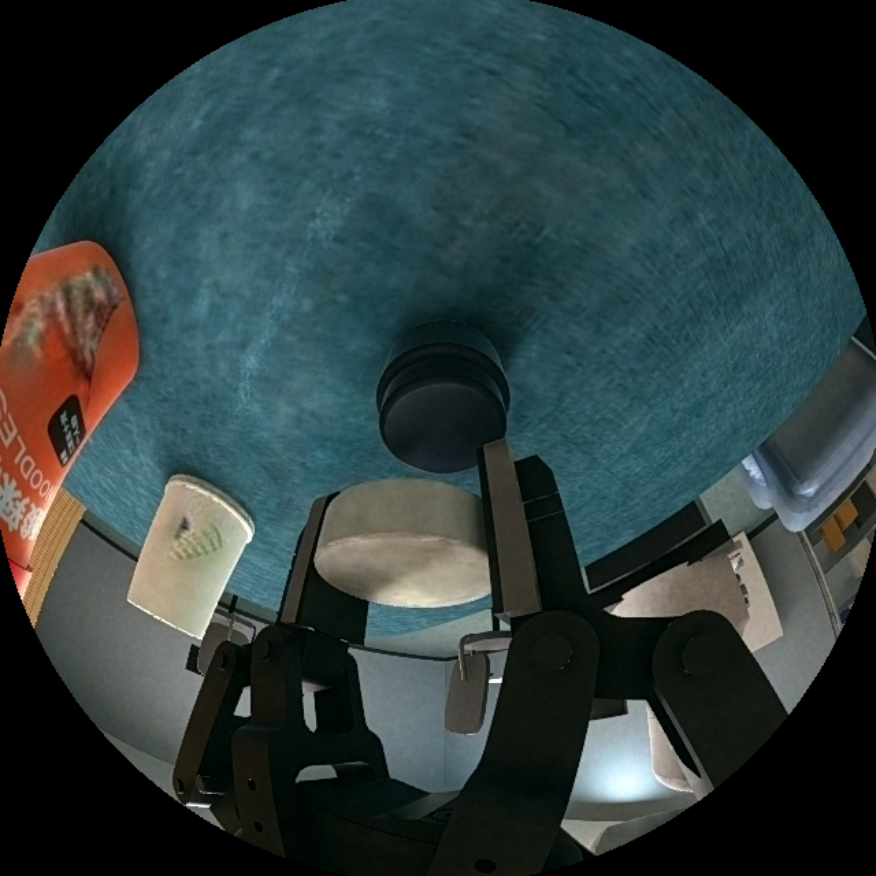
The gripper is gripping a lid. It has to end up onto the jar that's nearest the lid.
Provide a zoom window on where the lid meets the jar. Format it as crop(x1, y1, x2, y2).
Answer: crop(190, 310, 550, 670)
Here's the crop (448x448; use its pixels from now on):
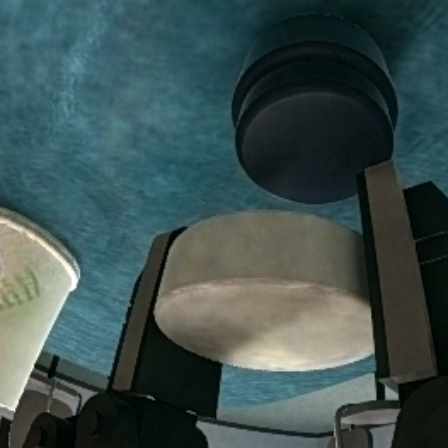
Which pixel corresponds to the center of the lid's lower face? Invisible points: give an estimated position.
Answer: (276, 277)
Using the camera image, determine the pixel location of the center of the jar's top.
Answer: (314, 155)
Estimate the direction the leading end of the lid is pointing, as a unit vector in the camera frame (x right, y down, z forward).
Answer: [0.01, -0.68, 0.74]
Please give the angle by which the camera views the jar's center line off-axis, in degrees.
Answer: 41.3
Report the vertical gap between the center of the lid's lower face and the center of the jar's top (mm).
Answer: 24.9
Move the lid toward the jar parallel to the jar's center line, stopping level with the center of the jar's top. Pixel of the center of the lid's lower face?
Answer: (284, 181)
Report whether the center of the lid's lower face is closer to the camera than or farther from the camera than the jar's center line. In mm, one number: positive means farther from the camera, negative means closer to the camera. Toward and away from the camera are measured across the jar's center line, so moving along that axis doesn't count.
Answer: 8.4
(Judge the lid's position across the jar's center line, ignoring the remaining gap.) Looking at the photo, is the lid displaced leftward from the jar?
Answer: Yes
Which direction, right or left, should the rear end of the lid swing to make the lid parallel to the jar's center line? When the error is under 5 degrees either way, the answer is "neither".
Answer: neither
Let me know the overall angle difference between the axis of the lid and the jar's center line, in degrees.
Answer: 0.8
